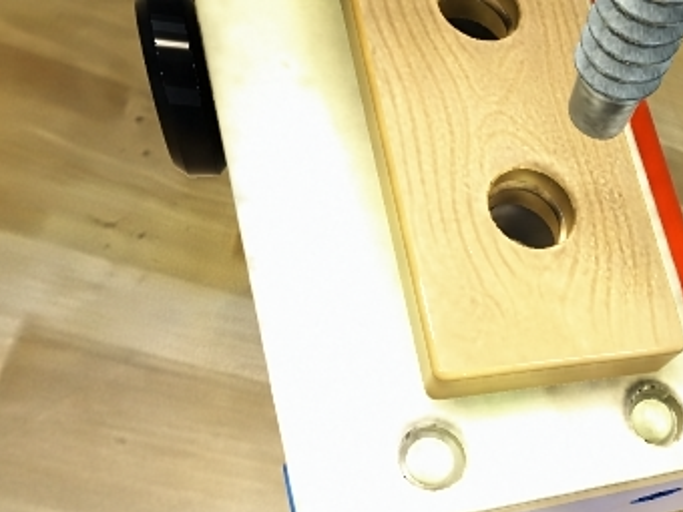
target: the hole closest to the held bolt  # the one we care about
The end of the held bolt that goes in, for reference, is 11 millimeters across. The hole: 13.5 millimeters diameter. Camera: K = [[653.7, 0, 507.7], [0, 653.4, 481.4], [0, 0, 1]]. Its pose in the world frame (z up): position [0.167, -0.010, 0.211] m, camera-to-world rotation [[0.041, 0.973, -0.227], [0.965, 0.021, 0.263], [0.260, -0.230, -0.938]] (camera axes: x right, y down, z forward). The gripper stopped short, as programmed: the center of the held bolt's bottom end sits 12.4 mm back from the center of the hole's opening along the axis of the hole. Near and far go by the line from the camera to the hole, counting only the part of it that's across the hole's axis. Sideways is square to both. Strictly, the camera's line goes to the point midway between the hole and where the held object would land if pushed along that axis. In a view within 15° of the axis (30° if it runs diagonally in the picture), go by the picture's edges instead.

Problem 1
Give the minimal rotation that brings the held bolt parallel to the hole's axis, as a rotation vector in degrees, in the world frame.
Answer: [-2, 3, 0]
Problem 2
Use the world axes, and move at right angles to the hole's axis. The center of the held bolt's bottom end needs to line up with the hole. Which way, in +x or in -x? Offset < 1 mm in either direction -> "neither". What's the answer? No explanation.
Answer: +x
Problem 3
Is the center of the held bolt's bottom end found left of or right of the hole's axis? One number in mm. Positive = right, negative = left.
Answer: +2.4
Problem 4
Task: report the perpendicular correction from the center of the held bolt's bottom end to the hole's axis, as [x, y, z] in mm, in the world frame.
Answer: [5.8, -5.4, 0.0]
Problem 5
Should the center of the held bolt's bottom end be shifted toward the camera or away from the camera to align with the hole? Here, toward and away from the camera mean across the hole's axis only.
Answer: Toward
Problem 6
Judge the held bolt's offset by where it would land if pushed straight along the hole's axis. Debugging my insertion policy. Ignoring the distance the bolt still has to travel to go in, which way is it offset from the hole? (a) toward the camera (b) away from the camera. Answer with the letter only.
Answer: b
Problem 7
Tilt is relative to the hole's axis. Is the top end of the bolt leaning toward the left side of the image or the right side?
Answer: Left side
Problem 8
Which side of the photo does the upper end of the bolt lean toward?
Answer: The left.
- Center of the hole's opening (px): x=532, y=207
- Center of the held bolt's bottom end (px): x=595, y=117
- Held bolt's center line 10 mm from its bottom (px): x=624, y=51
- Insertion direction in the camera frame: [-0.26, 0.23, 0.94]
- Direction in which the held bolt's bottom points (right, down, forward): [-0.23, 0.28, 0.93]
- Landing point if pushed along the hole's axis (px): x=564, y=178
